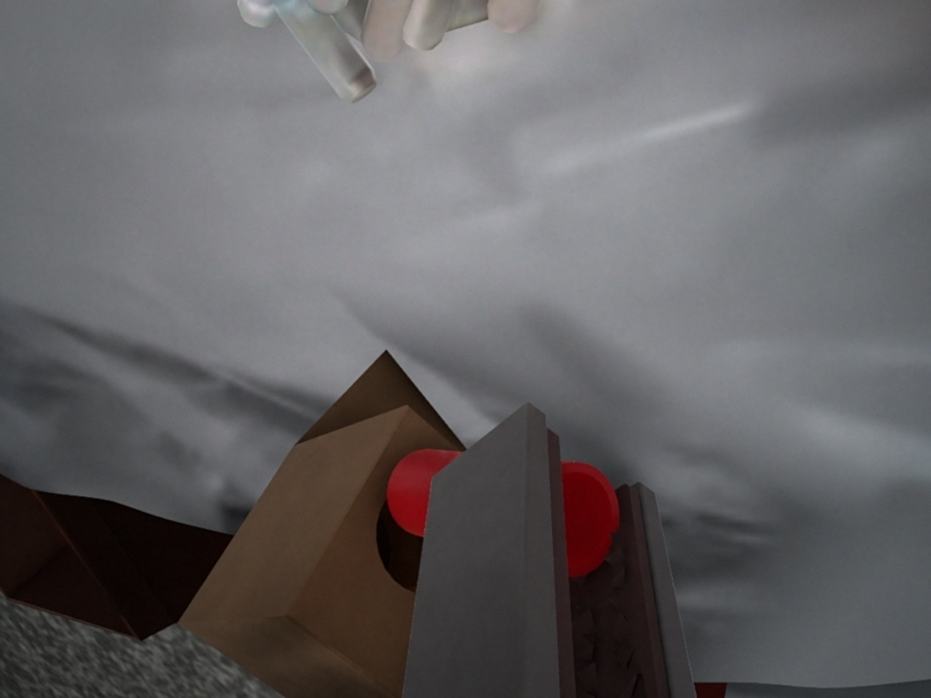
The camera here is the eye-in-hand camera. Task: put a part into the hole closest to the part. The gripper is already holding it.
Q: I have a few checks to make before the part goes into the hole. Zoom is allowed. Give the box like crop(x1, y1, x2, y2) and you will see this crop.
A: crop(260, 308, 650, 698)
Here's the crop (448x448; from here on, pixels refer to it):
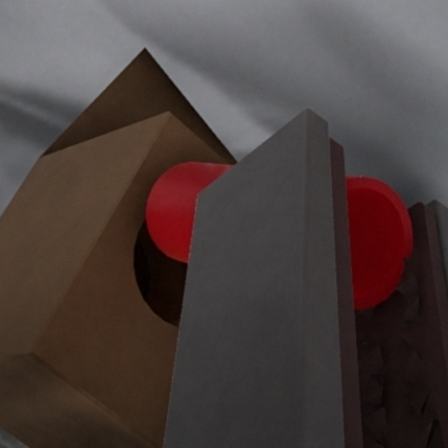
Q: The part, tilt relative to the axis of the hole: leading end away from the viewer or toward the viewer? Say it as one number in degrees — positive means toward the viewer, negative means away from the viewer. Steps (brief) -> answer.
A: If it were straight, the part would be seen about 36° from end-on
It's seen about 28° from end-on
Its tail end leans 36 - 28 = 8° toward the viewer, so its leading end points away from the viewer
So: -8
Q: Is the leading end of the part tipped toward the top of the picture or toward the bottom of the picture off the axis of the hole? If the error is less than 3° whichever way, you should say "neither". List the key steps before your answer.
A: Leading end at (187, 210)
30 mm back along its center line: (295, 230)
If it were straight, that would be at (317, 181)
The difference has a component of 44.2 px toward the bottom of the picture
At about 7.81 px/mm, that's 44.2 / 7.81 = 5.7 mm
Its tail end leans asin(5.7 / 30) = 11° that way, so its leading end points toward the top of the picture
So: up
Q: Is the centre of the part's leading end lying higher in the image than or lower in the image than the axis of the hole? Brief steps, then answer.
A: Leading end at (187, 210), hole at (188, 262)
Gap along the axis ≈ 4.6 mm
Pushed straight in, it lands at (170, 214)
Its miss has a component of 49.7 px toward the top of the picture
Scale that way ≈ 6.52 px/mm
Offset = 49.7 / 6.52 = 7.6 mm
So: higher
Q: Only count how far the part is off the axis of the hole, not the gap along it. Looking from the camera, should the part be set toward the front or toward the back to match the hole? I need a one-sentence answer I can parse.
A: It should be set toward the back.
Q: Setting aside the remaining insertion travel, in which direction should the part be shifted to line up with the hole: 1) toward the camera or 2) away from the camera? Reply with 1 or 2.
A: 2
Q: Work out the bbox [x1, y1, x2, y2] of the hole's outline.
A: [133, 197, 239, 328]
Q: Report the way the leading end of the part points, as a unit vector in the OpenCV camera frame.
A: [-0.50, 0.05, 0.86]
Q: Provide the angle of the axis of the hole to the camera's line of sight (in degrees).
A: 35°
